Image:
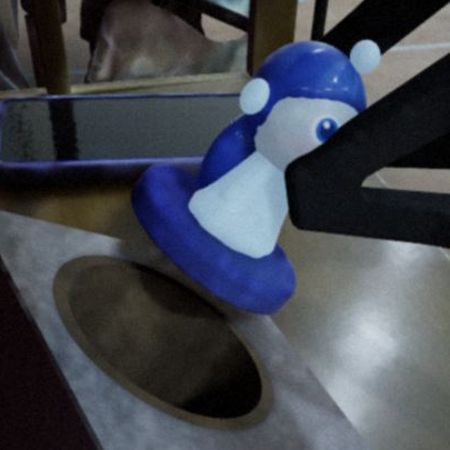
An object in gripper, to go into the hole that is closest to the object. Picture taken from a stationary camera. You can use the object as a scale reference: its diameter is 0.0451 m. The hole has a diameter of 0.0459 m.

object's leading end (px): (209, 248)
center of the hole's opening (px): (171, 337)
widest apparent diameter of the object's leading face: 191 px
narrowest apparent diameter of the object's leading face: 63 px
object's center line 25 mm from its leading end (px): (275, 164)
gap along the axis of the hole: 9 mm
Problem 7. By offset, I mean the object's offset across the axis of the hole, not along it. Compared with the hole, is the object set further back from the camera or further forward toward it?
Further back
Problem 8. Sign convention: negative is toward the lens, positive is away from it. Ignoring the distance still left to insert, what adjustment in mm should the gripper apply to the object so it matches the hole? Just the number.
-32
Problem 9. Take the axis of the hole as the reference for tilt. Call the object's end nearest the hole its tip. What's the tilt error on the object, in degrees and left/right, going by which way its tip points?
4° left
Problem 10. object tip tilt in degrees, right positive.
-4
